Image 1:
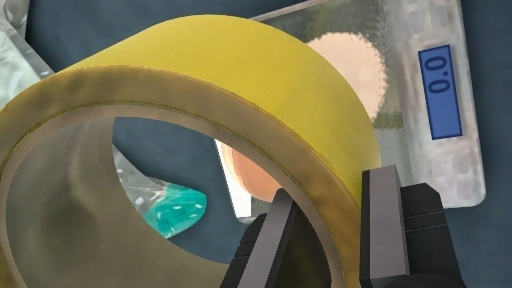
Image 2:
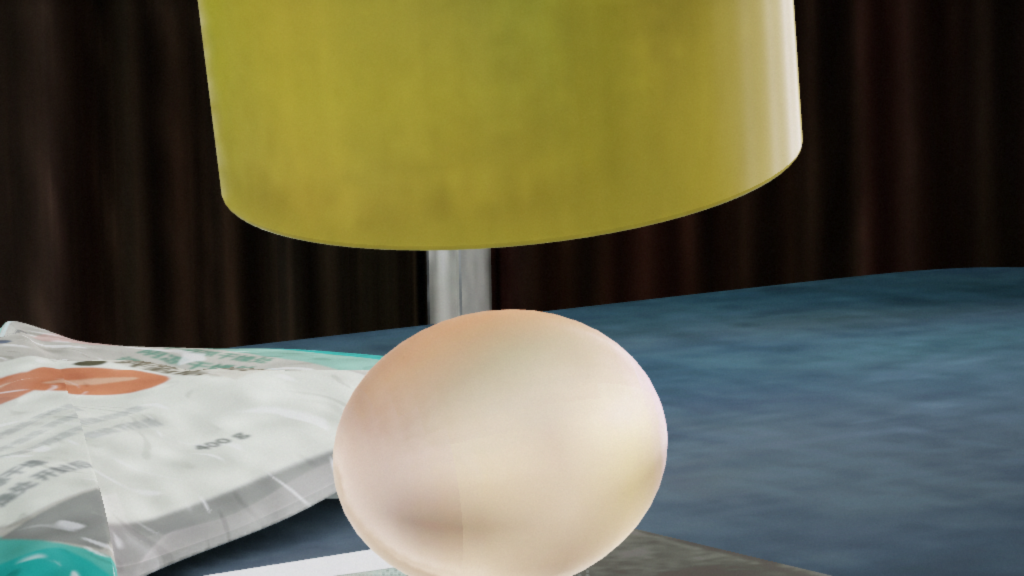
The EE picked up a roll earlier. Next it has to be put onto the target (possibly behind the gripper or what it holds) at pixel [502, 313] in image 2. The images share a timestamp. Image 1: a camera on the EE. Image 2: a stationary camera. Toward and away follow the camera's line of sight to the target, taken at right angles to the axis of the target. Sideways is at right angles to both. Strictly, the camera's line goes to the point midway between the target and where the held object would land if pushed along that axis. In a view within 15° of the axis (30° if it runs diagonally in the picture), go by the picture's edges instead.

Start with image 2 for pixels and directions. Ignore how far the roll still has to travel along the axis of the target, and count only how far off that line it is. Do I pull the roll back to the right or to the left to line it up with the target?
left

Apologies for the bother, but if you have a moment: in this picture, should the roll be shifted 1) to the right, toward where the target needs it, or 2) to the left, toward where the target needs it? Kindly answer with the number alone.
2

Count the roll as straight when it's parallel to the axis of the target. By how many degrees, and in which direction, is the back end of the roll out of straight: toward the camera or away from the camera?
11°, toward the camera

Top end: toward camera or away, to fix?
away

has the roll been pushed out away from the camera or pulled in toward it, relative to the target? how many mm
pushed out away from the camera, 2 mm

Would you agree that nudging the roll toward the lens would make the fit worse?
No

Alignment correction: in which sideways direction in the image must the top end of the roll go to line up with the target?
Right
